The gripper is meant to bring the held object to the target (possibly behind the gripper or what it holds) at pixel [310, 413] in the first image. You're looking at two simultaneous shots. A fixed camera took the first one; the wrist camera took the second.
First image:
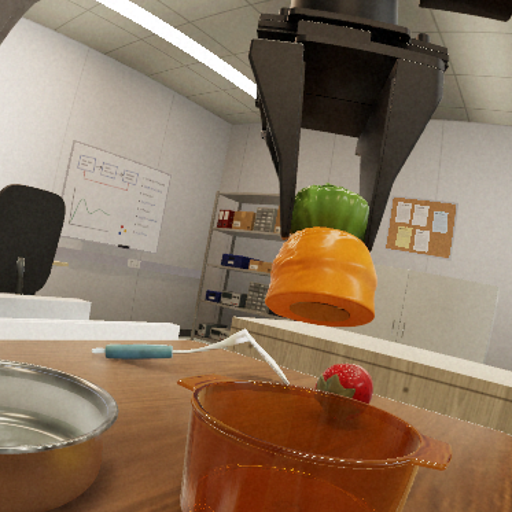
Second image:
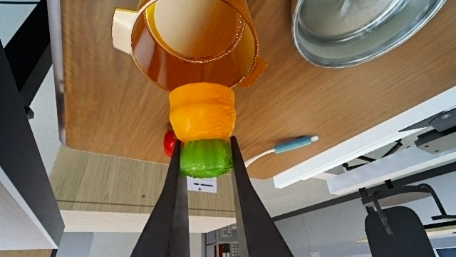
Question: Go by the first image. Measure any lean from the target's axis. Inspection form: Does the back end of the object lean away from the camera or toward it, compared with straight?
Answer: The back end leans 18° away from the camera.
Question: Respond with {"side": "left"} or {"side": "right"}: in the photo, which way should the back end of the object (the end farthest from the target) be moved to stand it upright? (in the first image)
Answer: {"side": "right"}
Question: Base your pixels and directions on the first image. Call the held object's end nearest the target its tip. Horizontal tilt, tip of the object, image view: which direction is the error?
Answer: Right
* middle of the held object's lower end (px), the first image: (318, 313)
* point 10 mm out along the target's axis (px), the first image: (317, 385)
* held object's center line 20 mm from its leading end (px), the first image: (326, 258)
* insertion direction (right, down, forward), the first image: [-0.18, 0.98, 0.13]
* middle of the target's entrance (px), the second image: (195, 56)
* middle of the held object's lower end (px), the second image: (202, 95)
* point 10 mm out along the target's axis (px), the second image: (195, 66)
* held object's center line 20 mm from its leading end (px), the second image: (203, 129)
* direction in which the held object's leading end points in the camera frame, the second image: [-0.07, -0.97, 0.25]
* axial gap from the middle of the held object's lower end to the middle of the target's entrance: 3.45 cm
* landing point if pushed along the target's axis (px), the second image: (202, 56)
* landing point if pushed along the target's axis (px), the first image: (298, 410)
